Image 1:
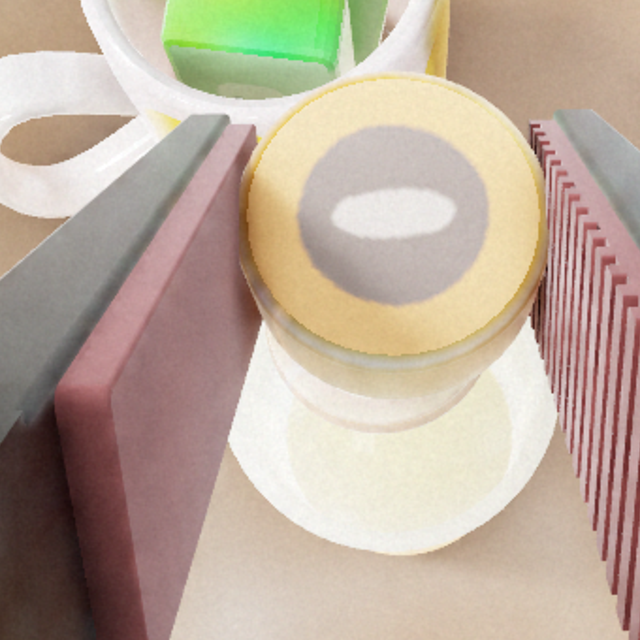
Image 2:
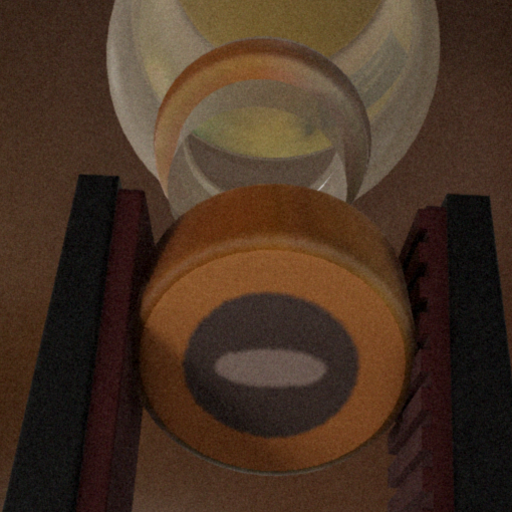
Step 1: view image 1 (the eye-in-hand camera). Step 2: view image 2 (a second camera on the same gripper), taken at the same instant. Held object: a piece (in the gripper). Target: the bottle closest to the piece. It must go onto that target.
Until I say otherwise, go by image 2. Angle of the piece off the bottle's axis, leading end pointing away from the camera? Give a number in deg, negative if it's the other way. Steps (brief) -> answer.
If it were straight, the piece would be seen about 33° from end-on
It's seen about 30° from end-on
Its rear end leans 33 - 30 = 3° nearer to the camera, so its leading end points further from the camera
Answer: 3
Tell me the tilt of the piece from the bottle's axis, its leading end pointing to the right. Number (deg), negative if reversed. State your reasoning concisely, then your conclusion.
Leading end at [272, 305]
10 mm back along its center line: [270, 350]
If it were straight, that would be at [269, 353]
The difference has a component of 1.1 px to the right
At about 8.86 px/mm, that's 1.1 / 8.86 = 0.1 mm
Its rear end leans asin(0.1 / 10) = 1° that way, so its leading end points to the left
Answer: -1
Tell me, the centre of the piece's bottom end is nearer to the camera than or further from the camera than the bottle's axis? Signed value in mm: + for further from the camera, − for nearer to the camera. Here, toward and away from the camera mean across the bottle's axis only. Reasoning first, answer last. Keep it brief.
Image 2: leading end at [272, 305], bottle at [259, 160]
Image 1: leading end at [395, 258], bottle at [379, 310]
Let g be the gap along the axis, d the offset away from image 2's camera, and s the offset to the right in image 2
s ≈ 3.3 mm
In image 2 it looks 17.4 mm out along the axis: 0.4 g + 0.92 d - 0.03 s = 17.4
In image 1 it looks 5.4 mm out along the axis: 0.24 g - 0.96 d - 0.16 s = 5.4
Solving: g = 36.8 mm, d = 3.0 mm
Answer: 3.0
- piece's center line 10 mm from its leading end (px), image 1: [394, 226]
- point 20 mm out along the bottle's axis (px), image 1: [372, 273]
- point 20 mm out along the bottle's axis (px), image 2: [253, 219]
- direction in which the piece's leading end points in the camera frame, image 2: [0.10, -0.49, 0.87]
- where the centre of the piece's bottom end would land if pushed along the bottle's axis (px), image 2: [279, 180]
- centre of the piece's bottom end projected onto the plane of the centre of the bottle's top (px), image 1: [401, 331]
